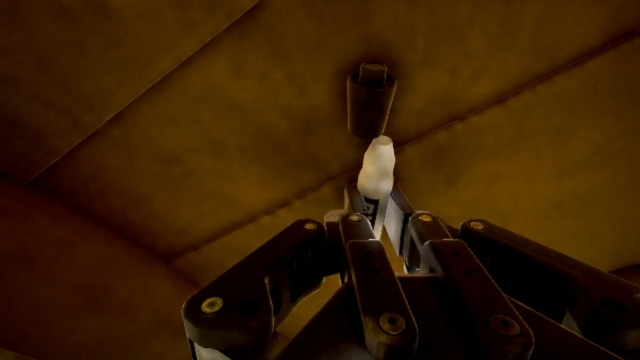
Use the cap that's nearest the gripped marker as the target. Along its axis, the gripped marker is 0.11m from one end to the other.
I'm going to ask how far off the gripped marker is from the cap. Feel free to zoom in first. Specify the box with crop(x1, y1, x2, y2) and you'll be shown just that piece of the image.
crop(310, 110, 450, 250)
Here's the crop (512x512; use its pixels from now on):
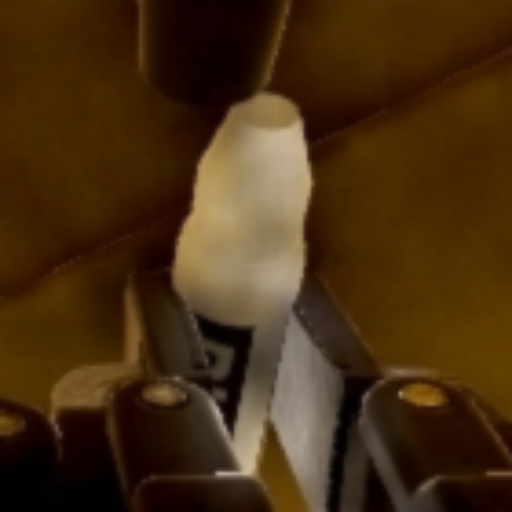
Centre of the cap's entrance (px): [204, 71]
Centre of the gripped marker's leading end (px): [266, 111]
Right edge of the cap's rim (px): [266, 78]
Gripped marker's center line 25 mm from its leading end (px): [238, 264]
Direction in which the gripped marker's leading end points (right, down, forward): [0.02, -0.75, -0.66]
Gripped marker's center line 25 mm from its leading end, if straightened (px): [239, 265]
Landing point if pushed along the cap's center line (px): [272, 73]
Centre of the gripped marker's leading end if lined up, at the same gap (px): [199, 108]
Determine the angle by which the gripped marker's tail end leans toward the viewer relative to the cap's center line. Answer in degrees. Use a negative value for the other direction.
0
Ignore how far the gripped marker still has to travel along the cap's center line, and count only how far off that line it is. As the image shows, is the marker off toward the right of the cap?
Yes
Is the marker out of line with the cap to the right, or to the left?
right
